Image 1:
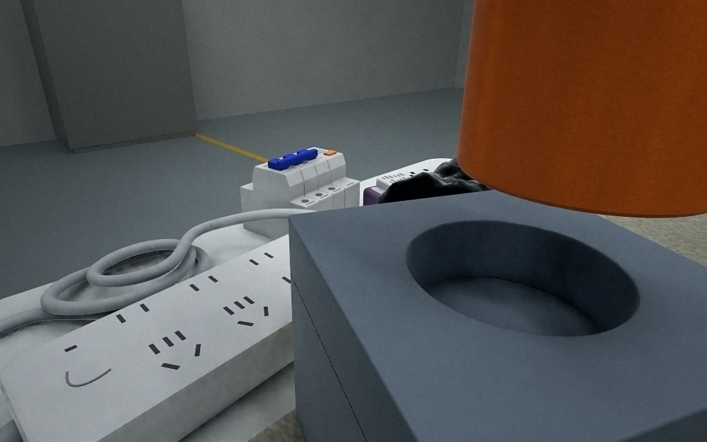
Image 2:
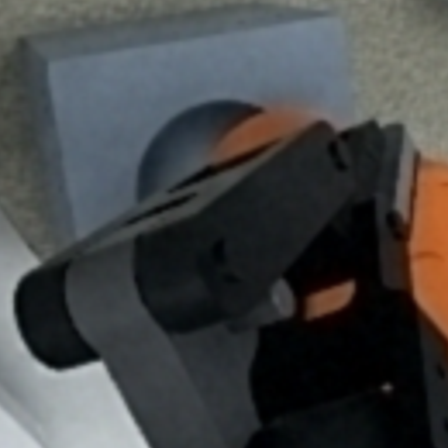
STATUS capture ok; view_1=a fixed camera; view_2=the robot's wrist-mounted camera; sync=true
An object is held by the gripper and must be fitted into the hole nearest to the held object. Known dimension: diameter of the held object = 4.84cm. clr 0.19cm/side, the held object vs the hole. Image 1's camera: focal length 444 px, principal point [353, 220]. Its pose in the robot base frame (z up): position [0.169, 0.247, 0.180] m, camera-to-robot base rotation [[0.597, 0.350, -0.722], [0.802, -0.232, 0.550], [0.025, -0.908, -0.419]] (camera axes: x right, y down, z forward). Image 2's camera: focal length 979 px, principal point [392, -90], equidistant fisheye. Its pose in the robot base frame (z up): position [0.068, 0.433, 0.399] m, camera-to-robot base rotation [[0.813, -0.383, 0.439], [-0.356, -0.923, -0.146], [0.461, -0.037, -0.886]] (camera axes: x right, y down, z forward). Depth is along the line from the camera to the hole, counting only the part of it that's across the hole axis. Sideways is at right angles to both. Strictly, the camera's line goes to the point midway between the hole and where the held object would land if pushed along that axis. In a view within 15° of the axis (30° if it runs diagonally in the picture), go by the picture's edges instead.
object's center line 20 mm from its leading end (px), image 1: [603, 66]
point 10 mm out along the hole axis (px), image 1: [522, 228]
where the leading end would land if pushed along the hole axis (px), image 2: [252, 174]
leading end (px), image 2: [284, 194]
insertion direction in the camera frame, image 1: [-0.02, 0.91, 0.42]
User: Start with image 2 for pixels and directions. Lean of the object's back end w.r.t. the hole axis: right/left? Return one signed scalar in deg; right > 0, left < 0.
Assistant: -1
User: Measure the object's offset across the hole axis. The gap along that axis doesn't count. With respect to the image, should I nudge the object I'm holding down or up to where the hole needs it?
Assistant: down
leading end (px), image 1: [578, 171]
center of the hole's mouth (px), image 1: [514, 265]
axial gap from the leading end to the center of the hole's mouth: 27 mm
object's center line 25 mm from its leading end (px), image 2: [319, 217]
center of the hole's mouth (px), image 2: [222, 187]
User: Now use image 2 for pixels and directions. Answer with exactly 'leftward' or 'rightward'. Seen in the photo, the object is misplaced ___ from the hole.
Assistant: rightward
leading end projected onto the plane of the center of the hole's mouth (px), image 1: [550, 284]
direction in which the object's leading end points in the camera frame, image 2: [-0.44, 0.04, 0.90]
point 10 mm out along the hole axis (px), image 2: [233, 195]
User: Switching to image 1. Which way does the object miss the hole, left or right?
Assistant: right
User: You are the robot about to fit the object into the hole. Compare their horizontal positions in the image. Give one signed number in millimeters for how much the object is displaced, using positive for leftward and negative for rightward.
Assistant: -8 mm
